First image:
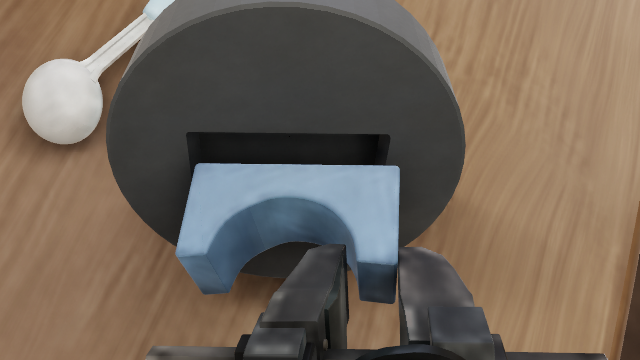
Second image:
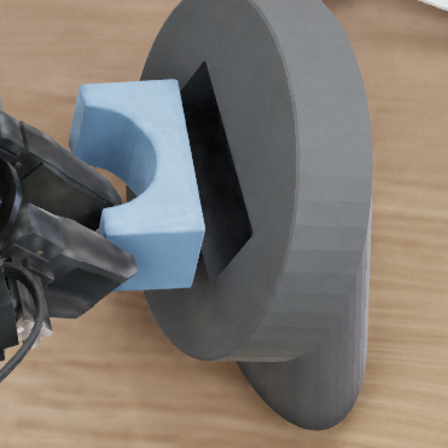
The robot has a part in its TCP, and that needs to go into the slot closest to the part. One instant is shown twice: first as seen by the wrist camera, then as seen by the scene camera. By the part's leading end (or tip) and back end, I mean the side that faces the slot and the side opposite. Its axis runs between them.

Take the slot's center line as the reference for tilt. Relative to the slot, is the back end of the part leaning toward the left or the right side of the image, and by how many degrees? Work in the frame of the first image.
Toward the left side, 6 degrees
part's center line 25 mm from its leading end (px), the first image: (289, 261)
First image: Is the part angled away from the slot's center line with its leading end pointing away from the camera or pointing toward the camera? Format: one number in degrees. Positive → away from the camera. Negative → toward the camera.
-15
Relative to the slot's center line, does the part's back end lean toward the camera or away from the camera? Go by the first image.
away
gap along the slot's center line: 9.1 mm
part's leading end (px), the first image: (300, 189)
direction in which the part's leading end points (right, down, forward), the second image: [0.97, -0.01, 0.22]
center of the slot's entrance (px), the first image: (287, 171)
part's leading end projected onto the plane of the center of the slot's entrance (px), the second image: (211, 183)
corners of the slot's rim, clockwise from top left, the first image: (181, 131), (390, 134), (380, 205), (195, 203)
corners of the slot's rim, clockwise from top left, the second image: (204, 56), (253, 233), (211, 288), (164, 112)
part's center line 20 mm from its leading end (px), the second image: (120, 183)
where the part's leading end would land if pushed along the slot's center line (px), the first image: (300, 170)
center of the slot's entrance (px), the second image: (207, 172)
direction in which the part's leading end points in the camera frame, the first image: [0.11, -0.83, 0.55]
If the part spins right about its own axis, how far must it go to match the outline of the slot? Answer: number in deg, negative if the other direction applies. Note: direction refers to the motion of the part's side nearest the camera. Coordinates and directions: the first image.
8
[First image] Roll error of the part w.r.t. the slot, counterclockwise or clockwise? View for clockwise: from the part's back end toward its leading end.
counterclockwise
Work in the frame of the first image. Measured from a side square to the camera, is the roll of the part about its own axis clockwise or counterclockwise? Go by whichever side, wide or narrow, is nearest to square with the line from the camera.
counterclockwise
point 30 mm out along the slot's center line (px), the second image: (120, 169)
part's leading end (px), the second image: (185, 182)
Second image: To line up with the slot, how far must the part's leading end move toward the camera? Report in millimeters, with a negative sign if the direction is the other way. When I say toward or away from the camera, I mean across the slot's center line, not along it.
-2.4
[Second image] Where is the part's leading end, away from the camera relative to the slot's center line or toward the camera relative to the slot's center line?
toward
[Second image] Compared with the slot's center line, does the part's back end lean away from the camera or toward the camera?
away
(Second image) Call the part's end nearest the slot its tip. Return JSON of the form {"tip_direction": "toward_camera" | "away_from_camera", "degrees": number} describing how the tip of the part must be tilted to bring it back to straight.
{"tip_direction": "away_from_camera", "degrees": 16}
